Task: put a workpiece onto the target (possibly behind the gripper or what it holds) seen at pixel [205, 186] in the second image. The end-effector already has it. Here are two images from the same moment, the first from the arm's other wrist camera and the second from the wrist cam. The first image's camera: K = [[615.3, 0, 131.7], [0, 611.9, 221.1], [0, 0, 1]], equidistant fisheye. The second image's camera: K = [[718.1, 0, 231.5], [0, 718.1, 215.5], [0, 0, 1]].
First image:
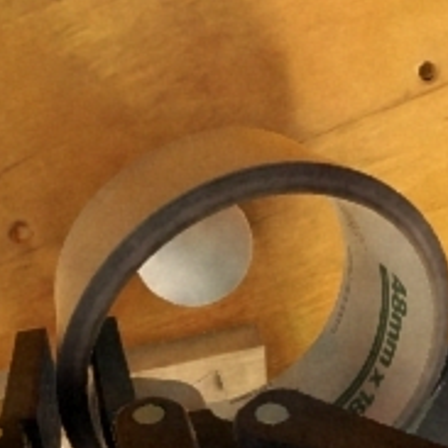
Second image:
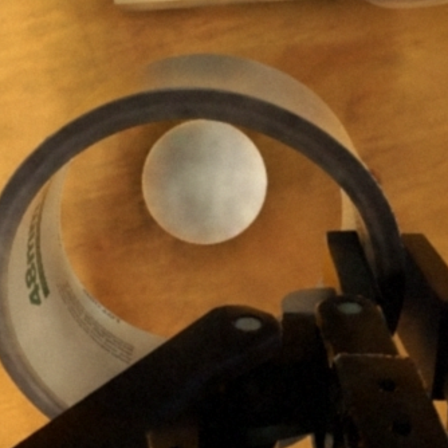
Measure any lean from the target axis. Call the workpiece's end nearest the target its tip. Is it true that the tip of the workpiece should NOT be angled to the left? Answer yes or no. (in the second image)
no

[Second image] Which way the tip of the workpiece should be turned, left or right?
It should be turned to the left.

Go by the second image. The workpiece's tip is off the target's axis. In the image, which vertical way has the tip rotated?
Up

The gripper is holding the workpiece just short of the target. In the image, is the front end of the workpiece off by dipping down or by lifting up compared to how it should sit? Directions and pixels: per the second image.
up

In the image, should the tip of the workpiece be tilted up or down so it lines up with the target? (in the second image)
down

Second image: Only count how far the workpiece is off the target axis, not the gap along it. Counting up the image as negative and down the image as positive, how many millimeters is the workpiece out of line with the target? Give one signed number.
+7.3 mm

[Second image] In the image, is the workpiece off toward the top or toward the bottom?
Bottom

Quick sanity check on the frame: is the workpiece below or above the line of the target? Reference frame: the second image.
Below

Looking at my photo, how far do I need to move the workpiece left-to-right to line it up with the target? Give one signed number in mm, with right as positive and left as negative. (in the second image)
+1.9 mm
